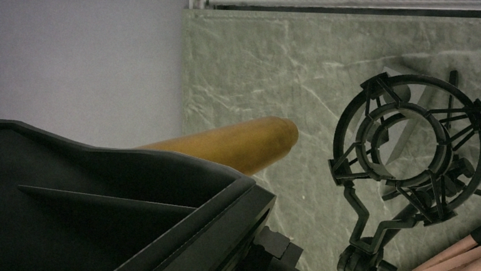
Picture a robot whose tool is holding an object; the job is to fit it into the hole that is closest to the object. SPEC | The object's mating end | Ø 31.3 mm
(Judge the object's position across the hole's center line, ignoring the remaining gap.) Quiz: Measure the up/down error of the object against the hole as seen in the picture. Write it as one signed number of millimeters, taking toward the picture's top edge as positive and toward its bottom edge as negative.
-4.9 mm
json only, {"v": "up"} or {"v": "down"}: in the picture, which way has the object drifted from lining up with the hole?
{"v": "down"}
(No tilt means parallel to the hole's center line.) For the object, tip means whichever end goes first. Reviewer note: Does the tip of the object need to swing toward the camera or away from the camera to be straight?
The tip needs to swing 10° toward the camera.
